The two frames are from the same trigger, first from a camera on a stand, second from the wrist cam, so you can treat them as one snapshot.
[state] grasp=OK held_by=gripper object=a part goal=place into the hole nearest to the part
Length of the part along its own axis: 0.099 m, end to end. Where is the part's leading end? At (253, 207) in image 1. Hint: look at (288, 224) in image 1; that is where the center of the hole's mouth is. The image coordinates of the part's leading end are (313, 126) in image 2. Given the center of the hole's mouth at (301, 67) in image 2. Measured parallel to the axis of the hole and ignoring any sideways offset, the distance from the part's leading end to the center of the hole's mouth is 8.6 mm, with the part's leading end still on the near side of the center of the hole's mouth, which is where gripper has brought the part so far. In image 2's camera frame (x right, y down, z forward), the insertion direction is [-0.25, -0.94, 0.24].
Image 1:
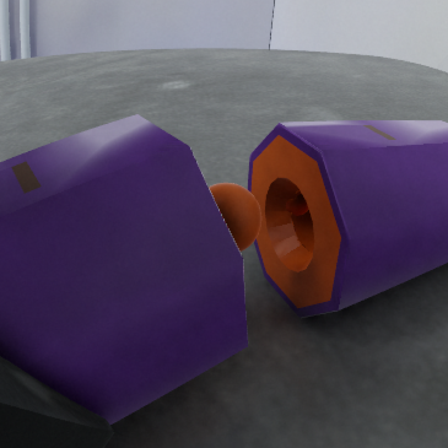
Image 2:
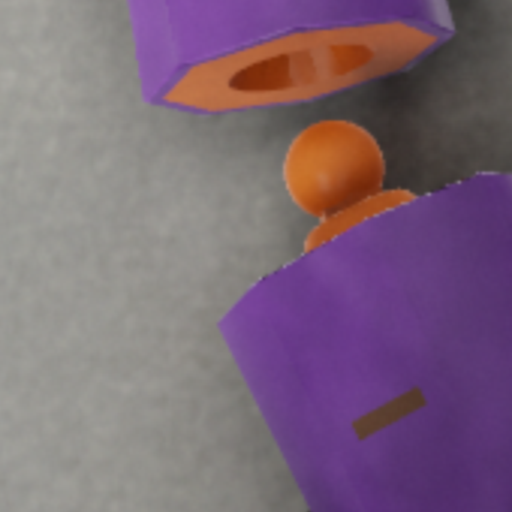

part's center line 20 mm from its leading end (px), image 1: (143, 255)
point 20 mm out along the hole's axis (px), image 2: (339, 234)
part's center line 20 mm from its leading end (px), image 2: (391, 287)
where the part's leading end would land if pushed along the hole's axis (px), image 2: (297, 53)
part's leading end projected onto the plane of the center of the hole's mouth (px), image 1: (299, 197)
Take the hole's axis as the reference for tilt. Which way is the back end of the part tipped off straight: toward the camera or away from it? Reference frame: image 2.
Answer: The back end is tipped toward the camera.
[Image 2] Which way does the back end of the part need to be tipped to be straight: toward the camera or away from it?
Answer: The back end needs to be tipped away from the camera.
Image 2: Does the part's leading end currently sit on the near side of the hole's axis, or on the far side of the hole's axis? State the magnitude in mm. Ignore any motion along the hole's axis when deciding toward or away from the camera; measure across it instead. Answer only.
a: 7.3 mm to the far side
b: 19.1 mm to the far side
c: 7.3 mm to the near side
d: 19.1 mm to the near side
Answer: c
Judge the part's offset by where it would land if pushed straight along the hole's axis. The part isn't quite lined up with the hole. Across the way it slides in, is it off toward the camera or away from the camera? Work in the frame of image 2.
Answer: toward
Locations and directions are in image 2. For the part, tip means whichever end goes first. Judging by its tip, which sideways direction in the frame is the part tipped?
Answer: Left
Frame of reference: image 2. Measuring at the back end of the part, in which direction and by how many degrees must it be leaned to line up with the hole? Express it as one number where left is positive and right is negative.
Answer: +13°
